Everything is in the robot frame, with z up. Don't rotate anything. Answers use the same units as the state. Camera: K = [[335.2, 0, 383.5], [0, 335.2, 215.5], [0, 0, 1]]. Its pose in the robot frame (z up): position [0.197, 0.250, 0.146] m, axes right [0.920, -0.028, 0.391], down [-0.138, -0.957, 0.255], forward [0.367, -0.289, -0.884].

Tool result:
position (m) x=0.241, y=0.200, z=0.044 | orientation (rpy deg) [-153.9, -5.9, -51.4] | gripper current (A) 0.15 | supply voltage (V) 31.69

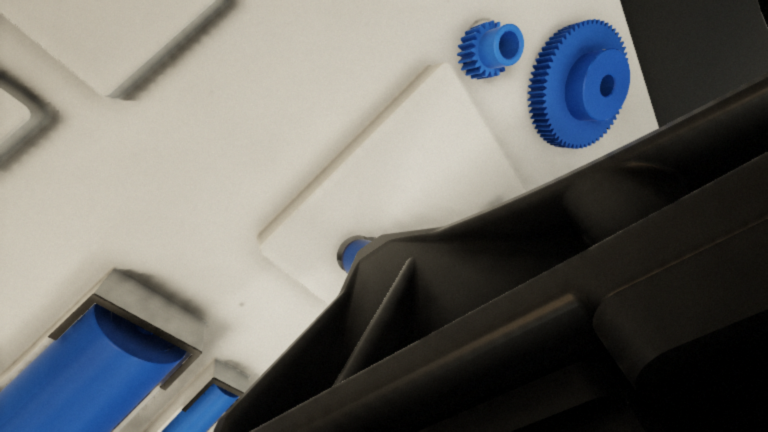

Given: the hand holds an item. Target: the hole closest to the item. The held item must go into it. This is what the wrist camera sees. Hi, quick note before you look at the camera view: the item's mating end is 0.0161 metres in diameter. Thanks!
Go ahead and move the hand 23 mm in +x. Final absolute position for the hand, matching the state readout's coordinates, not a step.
x=0.264, y=0.200, z=0.044
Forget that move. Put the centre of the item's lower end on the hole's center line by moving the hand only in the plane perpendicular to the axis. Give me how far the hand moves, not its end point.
x=0.000, y=0.000, z=0.000
